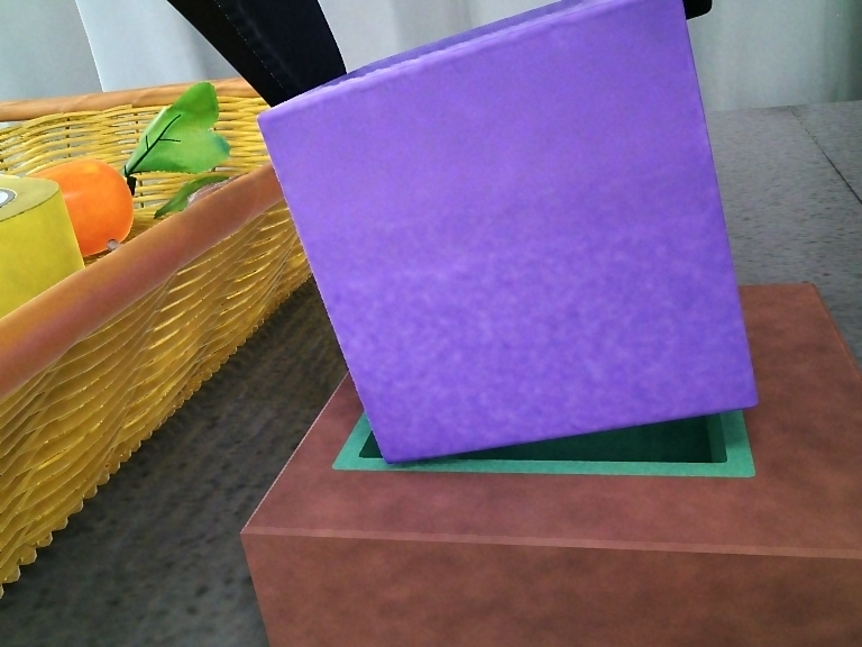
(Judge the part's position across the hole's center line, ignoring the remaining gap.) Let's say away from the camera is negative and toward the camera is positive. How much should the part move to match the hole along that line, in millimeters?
-3.6 mm
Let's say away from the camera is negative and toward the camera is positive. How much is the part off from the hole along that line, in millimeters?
+3.6 mm
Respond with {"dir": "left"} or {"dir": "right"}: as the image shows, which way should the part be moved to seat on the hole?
{"dir": "left"}
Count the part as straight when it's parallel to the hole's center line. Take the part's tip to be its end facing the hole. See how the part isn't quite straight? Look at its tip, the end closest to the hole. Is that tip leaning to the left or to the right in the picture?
Right
